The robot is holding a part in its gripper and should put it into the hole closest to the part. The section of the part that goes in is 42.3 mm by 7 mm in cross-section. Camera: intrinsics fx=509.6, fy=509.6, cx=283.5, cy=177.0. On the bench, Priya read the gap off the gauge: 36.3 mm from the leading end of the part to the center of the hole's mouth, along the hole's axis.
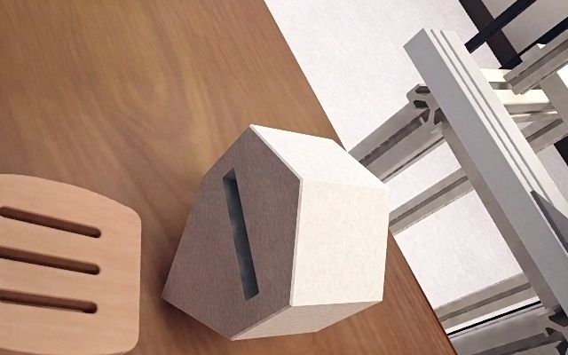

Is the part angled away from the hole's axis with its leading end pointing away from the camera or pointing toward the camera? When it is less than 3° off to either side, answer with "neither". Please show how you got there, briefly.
If it were straight, the part would be seen about 70° from end-on
It's seen about 63° from end-on
Its back end leans 70 - 63 = 7° toward the camera, so its leading end points away from the camera
=> Away

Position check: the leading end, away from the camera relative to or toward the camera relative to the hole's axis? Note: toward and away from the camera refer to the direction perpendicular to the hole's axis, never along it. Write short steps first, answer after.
Leading end at (134, 281), hole at (239, 231)
Gap along the axis ≈ 36.3 mm
Pushed straight in, it lands at (251, 279)
Its miss has a component of 13.5 px toward the camera
Scale that way ≈ 1.71 px/mm
Offset = 13.5 / 1.71 = 7.9 mm
=> Toward

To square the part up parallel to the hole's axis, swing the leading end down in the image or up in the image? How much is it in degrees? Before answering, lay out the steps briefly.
Leading end at (134, 281)
30 mm back along its center line: (13, 259)
If it were straight, that would be at (5, 284)
The difference has a component of 25.3 px up in the image
At about 4.54 px/mm, that's 25.3 / 4.54 = 5.6 mm
Its back end leans asin(5.6 / 30) = 11° that way, so its leading end points down in the image
=> 11° up

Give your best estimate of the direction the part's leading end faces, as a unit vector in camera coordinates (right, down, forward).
[0.72, 0.29, 0.63]
